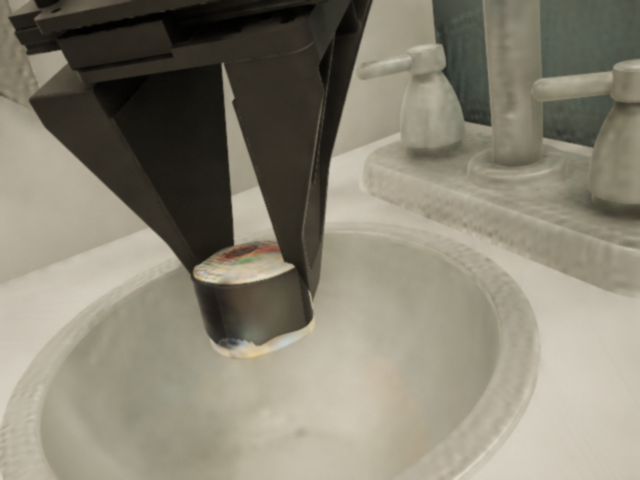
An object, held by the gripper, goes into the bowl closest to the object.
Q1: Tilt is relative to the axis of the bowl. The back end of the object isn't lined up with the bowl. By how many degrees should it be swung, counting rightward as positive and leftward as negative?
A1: -3°
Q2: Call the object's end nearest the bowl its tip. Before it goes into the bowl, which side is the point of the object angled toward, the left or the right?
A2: It's angled toward the left.
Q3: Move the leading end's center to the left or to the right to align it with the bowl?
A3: right
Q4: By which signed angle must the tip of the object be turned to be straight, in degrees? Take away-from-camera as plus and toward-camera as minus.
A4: +8°
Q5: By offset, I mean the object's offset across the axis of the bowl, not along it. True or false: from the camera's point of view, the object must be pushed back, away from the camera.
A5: True
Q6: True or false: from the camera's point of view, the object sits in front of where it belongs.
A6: True
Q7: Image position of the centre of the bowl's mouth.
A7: x=267, y=333
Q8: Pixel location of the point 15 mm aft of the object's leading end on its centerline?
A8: x=252, y=288
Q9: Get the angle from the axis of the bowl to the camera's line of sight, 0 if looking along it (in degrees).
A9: 57°
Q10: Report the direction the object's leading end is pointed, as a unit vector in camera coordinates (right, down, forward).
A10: [0.14, 0.94, 0.30]
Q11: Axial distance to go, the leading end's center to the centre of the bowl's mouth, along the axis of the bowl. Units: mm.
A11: 5 mm
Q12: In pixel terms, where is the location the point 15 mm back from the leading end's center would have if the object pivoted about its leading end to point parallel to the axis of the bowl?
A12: x=250, y=291
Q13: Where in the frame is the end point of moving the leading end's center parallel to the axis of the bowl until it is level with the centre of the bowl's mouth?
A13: x=265, y=347
